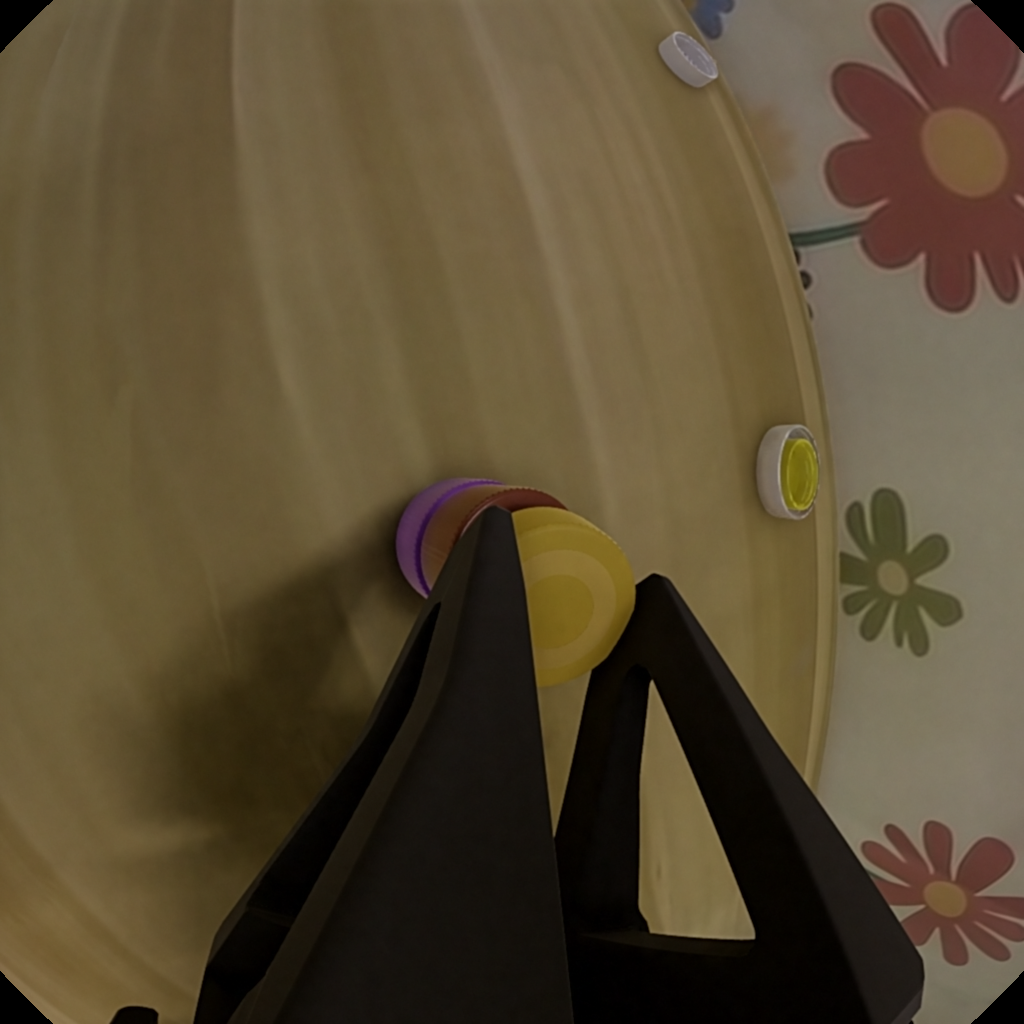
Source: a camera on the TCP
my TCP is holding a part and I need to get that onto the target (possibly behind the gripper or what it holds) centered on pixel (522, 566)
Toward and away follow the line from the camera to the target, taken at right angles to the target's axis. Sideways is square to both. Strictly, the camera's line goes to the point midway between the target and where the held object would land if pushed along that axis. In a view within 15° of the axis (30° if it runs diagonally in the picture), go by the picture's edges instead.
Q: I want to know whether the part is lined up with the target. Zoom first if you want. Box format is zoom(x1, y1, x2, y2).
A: zoom(380, 360, 750, 730)
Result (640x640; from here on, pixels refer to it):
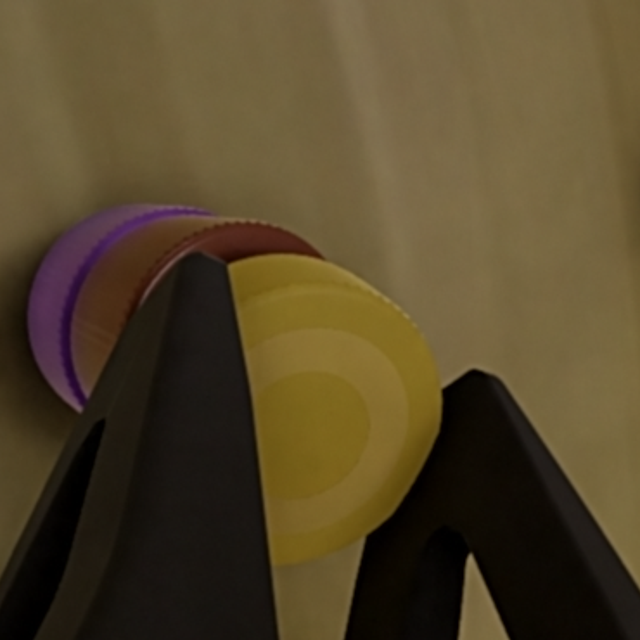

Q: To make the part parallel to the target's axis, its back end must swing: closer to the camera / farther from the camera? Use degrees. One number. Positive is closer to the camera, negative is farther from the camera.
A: -8

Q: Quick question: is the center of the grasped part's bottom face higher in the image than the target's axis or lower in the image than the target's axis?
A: lower

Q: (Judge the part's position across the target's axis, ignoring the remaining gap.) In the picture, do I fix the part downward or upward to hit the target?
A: Fix it upward in the picture.

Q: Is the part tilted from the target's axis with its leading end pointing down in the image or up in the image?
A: up
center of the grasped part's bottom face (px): [270, 393]
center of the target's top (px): [246, 356]
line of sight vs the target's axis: 31°
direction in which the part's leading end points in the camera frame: [-0.24, -0.24, 0.94]
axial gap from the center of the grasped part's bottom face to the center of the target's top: 0.006 m
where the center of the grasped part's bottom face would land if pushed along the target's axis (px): [244, 382]
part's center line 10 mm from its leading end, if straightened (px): [325, 417]
